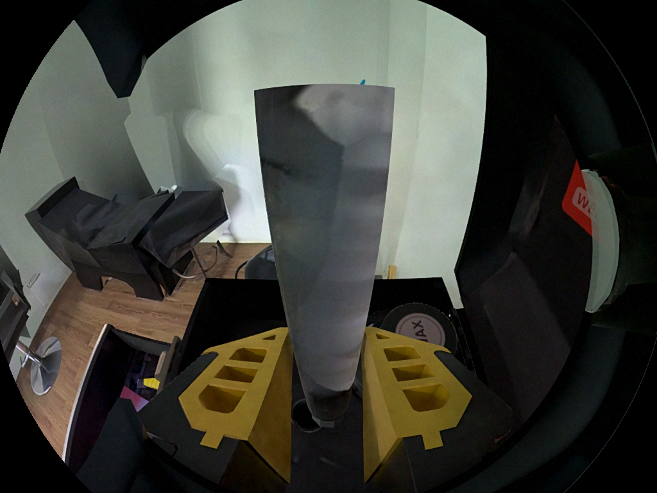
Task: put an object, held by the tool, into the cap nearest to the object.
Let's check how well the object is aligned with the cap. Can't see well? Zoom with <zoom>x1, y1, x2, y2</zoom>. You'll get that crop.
<zoom>240, 340, 380, 480</zoom>
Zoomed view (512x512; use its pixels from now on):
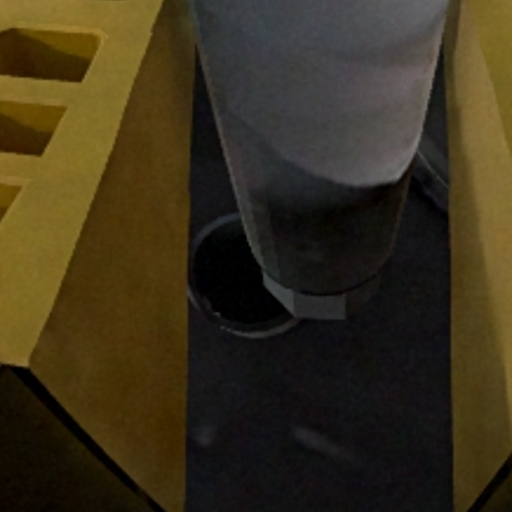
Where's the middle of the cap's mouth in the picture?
(248, 271)
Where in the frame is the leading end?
(322, 269)
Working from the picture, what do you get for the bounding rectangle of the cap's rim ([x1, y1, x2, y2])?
[191, 220, 304, 322]
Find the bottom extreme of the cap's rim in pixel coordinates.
(246, 323)
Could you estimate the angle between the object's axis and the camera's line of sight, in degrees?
21.6°
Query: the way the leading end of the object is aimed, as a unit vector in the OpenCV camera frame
[0.01, 0.89, 0.46]
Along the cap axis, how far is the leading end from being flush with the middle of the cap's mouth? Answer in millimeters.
Unclear when looking along the axis: roughly 12 to 31 mm. A look from the side would settle it.
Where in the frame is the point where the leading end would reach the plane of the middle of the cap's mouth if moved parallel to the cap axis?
(324, 282)
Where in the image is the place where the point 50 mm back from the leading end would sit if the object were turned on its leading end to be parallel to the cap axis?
(316, 217)
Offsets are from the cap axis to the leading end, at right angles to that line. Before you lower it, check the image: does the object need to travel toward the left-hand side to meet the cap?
Yes
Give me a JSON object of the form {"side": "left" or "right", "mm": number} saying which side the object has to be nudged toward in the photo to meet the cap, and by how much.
{"side": "left", "mm": 15}
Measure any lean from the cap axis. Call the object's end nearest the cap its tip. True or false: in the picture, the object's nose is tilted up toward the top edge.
False
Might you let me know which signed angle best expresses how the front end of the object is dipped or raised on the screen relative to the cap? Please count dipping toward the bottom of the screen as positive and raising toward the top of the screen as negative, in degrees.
+13.8°
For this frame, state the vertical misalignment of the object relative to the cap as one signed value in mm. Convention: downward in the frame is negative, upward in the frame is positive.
-2 mm
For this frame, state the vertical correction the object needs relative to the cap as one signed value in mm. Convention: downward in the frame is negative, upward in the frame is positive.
+2 mm
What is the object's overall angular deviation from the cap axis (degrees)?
13.8°
